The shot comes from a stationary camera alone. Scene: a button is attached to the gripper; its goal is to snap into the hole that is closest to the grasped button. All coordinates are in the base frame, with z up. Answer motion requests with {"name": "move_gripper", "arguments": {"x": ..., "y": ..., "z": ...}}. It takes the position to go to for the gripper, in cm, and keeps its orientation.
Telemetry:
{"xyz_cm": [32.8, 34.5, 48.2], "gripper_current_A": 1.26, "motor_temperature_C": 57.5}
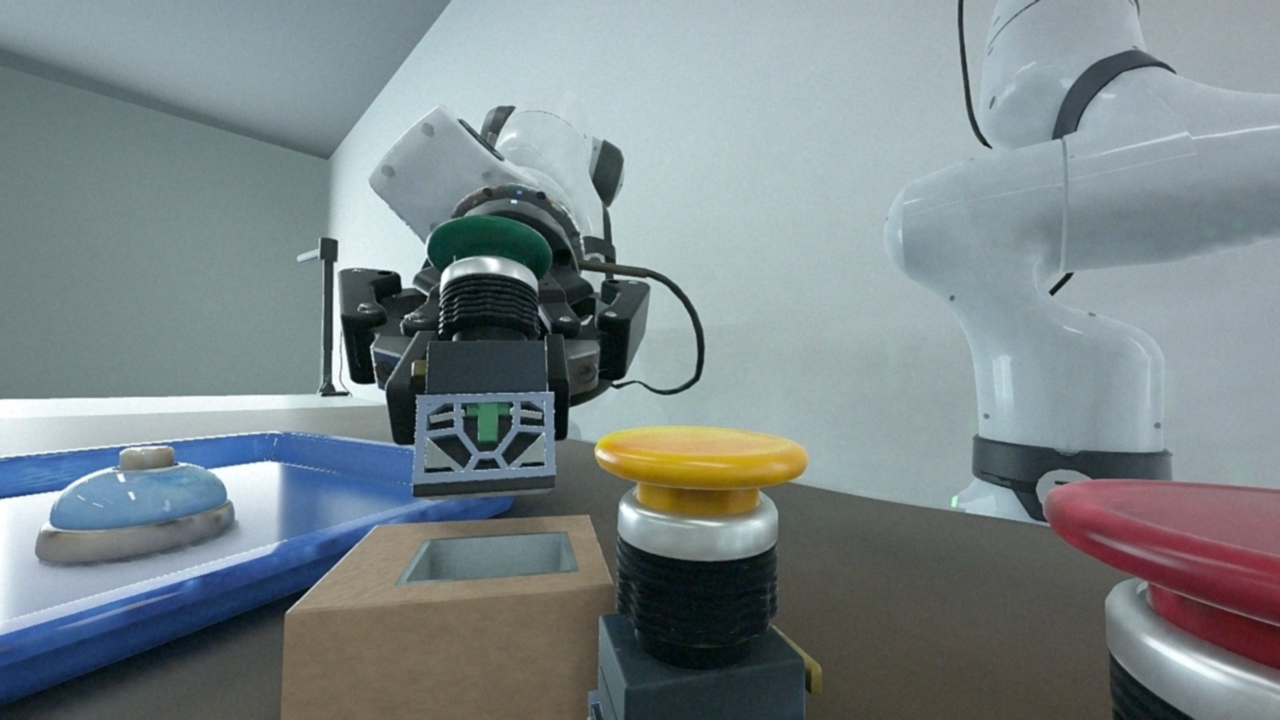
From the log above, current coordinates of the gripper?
[32.8, 34.5, 48.2]

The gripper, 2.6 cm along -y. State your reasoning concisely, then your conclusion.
Now at [32.8, 34.5, 48.2]
Move by [0.0, -2.6, 0.0]
x: 32.8 + 0.0 = 32.8
y: 34.5 - 2.6 = 31.9
z: 48.2 + 0.0 = 48.2
So: {"name": "move_gripper", "arguments": {"x": 32.8, "y": 31.9, "z": 48.2}}
